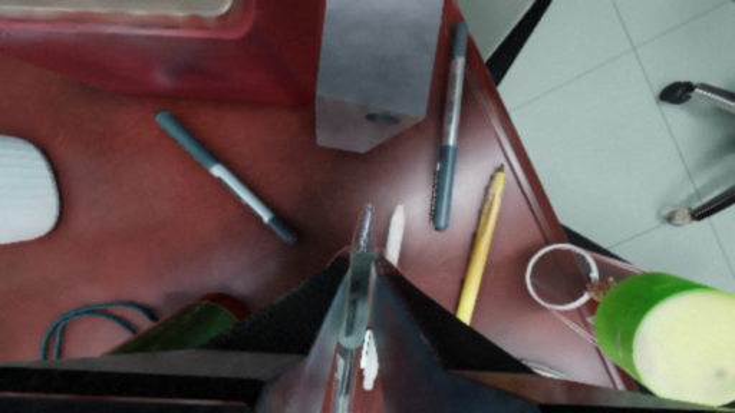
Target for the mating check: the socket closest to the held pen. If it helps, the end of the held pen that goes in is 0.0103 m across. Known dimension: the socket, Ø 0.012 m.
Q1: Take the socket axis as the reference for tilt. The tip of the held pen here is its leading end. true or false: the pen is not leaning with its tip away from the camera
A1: true

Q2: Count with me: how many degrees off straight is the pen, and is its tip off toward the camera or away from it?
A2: 6 degrees, toward the camera.

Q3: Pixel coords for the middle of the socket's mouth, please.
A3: (382, 119)

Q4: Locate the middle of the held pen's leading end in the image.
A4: (369, 203)

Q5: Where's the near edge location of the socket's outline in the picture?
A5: (383, 113)

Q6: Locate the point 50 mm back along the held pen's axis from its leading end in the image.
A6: (352, 327)

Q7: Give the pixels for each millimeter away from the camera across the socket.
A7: 0.9

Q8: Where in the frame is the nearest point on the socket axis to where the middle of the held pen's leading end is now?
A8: (370, 203)

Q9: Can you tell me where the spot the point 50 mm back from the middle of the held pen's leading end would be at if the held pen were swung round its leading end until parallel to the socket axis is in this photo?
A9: (350, 336)

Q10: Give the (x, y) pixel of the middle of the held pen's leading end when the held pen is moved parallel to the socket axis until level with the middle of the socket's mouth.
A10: (381, 119)
